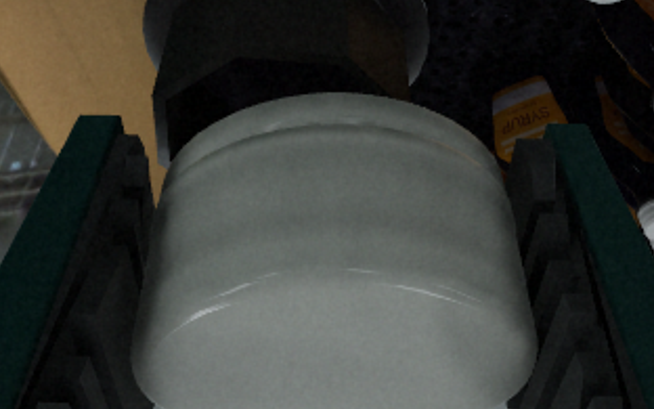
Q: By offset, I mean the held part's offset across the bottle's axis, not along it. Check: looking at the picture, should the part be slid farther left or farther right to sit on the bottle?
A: Farther left
